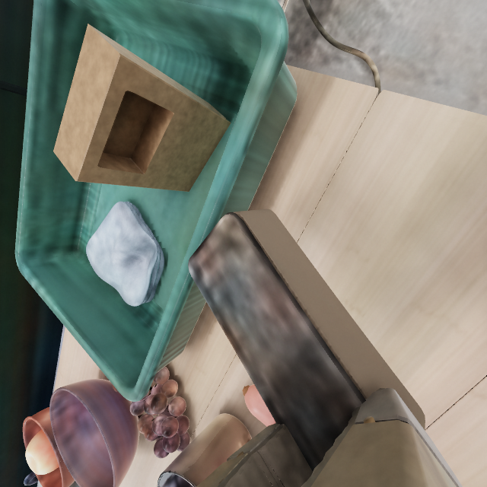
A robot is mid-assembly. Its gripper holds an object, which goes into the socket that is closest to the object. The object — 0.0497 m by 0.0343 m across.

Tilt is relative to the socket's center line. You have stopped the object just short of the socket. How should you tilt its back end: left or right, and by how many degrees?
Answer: Right, 9°
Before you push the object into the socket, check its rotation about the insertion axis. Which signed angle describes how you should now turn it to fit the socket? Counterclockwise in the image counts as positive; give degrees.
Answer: -9°
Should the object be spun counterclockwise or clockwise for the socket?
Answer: Clockwise
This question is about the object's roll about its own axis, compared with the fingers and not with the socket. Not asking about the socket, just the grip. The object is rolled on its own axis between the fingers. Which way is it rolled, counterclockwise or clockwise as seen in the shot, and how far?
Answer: Counterclockwise, 10°
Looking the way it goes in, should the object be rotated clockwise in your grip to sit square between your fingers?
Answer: Yes
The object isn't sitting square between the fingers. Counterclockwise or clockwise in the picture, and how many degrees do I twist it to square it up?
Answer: Clockwise, 10°
